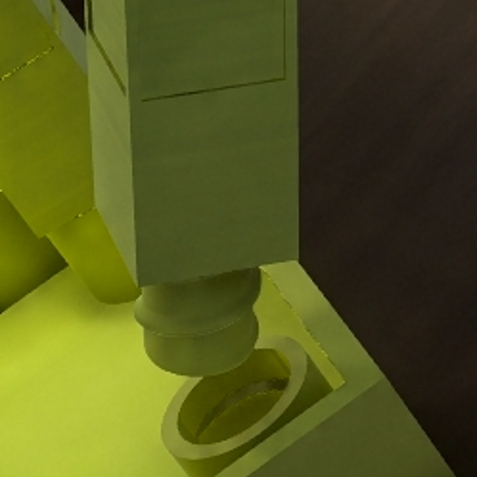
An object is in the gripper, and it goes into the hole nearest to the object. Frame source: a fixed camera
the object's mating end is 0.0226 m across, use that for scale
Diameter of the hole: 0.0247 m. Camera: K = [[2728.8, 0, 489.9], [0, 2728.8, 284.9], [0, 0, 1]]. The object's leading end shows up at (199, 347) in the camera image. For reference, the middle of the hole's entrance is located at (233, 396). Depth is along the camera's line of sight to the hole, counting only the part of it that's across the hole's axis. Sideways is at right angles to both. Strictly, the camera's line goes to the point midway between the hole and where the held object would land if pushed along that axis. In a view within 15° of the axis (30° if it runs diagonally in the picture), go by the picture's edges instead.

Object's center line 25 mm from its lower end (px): (196, 233)
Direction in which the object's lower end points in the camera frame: [-0.03, 0.84, 0.54]
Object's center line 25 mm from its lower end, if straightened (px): (128, 252)
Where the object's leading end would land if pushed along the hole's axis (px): (234, 393)
